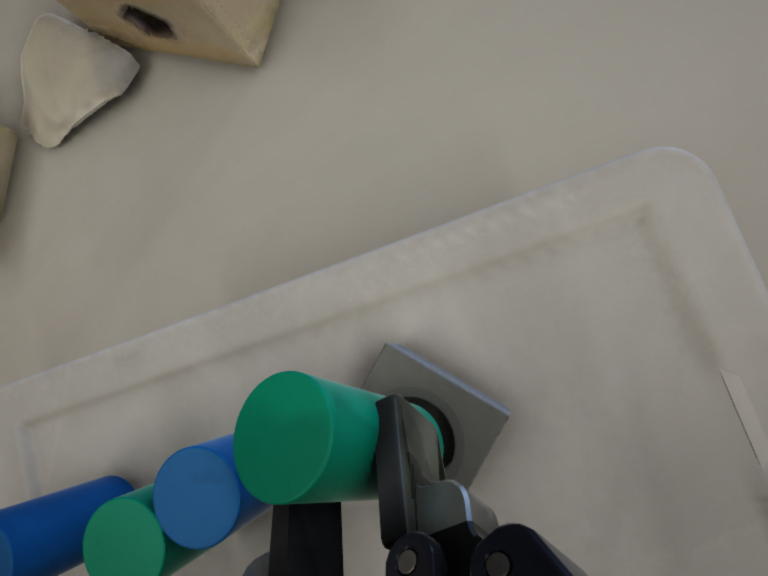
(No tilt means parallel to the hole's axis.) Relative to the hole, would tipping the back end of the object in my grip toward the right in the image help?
Yes

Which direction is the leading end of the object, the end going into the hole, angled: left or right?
right

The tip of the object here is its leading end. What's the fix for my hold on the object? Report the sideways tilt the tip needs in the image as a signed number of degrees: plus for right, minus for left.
-17.0°

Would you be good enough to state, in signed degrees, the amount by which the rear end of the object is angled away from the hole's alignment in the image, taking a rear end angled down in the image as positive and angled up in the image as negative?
-11.2°
